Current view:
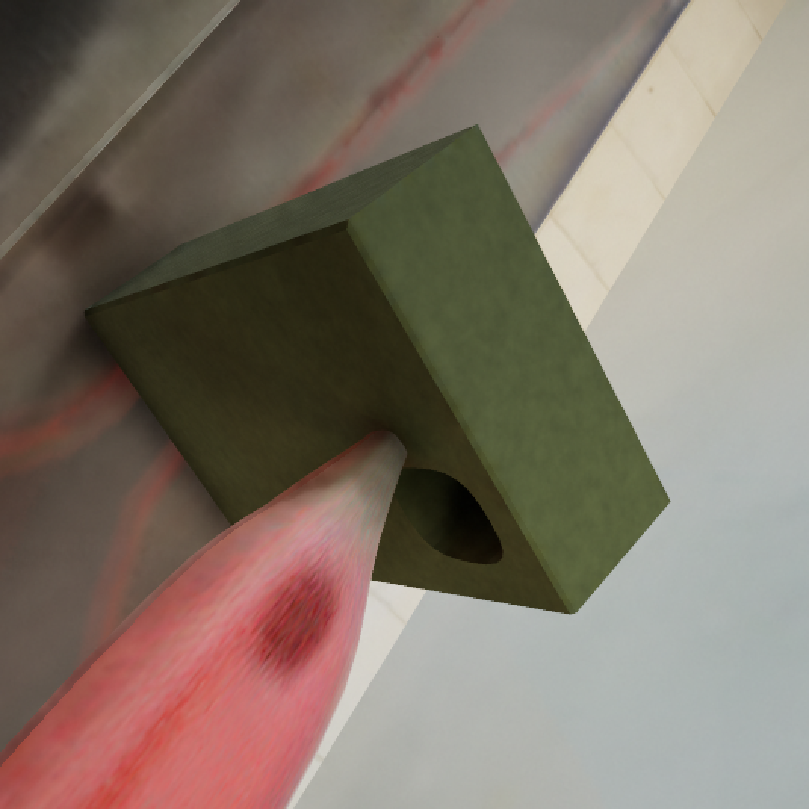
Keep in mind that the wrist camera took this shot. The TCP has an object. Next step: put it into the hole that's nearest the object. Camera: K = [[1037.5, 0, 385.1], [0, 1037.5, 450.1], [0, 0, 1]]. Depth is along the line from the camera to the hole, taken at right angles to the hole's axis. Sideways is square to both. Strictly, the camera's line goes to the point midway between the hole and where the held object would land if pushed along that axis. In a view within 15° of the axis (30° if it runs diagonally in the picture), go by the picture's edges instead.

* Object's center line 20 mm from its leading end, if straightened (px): [253, 567]
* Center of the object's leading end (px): [388, 444]
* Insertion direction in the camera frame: [0.65, -0.60, 0.46]
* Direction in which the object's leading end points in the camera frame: [0.51, -0.66, 0.55]
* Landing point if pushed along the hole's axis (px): [391, 441]
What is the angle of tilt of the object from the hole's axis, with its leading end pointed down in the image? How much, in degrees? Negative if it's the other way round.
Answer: -8
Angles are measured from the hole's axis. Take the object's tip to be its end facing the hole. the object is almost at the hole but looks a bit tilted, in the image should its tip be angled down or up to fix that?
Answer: its tip should be angled down.
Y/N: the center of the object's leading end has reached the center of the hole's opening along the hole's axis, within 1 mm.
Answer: Yes
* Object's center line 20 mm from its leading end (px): [280, 581]
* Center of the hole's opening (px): [444, 516]
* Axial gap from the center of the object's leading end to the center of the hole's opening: 0.5 mm
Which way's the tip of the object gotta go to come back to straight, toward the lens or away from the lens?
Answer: Toward
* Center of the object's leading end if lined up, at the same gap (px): [441, 519]
